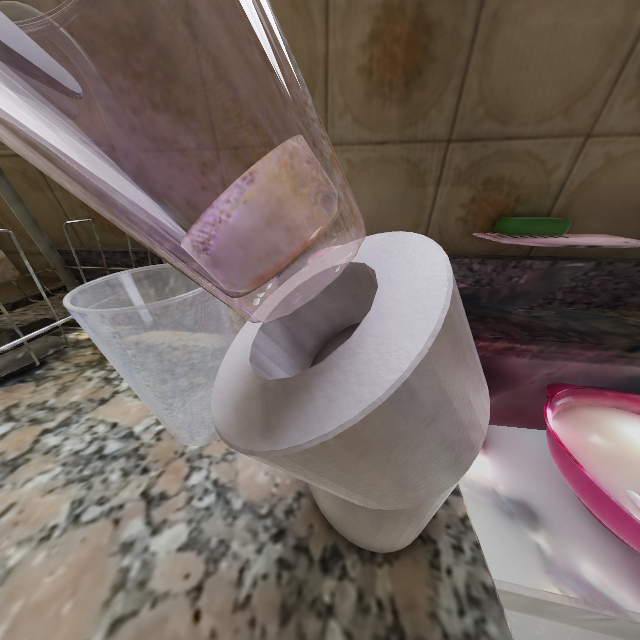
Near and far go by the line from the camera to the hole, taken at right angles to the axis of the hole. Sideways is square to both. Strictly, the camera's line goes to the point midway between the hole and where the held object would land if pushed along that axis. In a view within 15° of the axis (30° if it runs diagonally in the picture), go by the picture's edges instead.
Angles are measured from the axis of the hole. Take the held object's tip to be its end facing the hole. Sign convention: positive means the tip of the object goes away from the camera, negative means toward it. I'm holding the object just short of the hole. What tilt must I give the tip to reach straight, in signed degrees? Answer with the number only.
2
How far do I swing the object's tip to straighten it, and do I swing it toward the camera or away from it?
2°, away from the camera
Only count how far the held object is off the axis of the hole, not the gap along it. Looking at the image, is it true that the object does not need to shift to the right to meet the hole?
Yes
